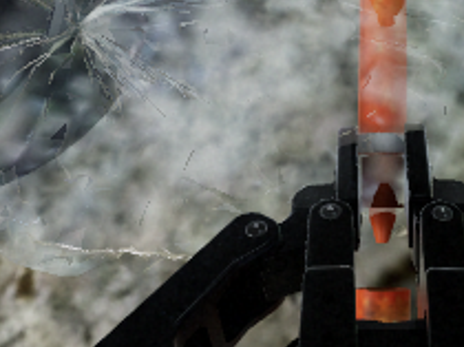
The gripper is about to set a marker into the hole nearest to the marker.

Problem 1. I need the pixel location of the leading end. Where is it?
(382, 242)
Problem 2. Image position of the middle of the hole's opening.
(382, 289)
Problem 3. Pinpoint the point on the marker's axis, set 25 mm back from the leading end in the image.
(382, 166)
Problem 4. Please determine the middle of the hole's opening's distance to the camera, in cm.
19.4 cm
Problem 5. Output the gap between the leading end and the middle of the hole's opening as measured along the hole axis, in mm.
15.2
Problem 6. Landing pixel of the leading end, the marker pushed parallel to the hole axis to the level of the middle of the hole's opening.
(382, 290)
